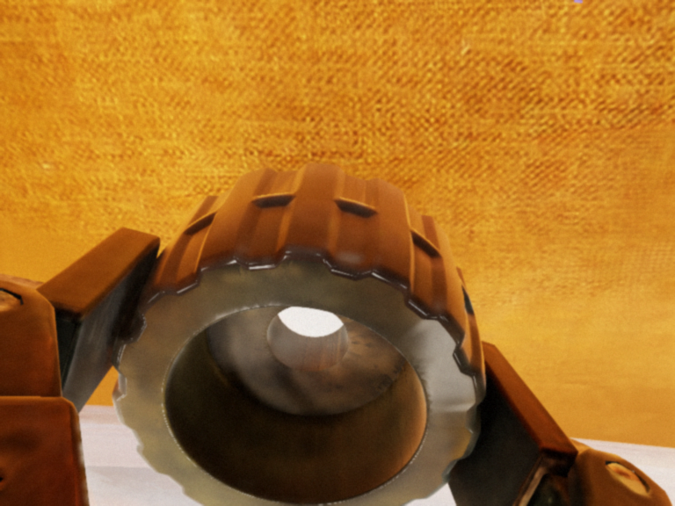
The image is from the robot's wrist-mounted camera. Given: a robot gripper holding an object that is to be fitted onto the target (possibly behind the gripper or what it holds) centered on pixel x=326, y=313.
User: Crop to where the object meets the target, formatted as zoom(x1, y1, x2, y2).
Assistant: zoom(120, 86, 540, 506)
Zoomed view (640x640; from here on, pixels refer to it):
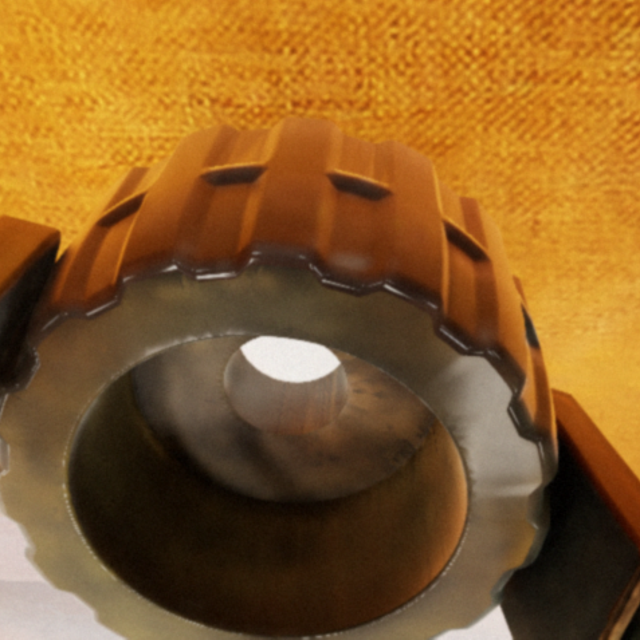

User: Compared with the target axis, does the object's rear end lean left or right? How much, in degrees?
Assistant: left, 1 degree

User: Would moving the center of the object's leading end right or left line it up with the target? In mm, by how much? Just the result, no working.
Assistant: right, 3 mm

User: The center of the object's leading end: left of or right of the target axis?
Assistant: left

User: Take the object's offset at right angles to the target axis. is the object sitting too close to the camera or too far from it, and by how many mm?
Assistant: too close to the camera, 6 mm

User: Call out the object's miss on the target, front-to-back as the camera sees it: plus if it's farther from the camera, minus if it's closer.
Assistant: -6 mm

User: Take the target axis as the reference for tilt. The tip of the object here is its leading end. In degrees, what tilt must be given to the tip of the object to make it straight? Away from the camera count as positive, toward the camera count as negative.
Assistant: -5°

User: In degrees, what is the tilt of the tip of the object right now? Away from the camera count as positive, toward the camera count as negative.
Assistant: +5°

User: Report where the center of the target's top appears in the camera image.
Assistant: (315, 347)

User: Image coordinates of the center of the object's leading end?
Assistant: (294, 332)

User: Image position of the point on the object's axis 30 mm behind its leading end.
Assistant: (268, 492)

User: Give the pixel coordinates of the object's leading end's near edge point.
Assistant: (318, 115)

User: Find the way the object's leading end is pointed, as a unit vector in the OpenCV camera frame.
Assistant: [0.05, -0.46, 0.88]

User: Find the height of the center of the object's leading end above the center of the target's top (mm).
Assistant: 5 mm

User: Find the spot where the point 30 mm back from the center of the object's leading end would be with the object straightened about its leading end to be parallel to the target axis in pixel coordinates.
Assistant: (269, 509)

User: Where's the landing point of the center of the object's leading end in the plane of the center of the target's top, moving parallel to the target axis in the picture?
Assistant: (297, 310)
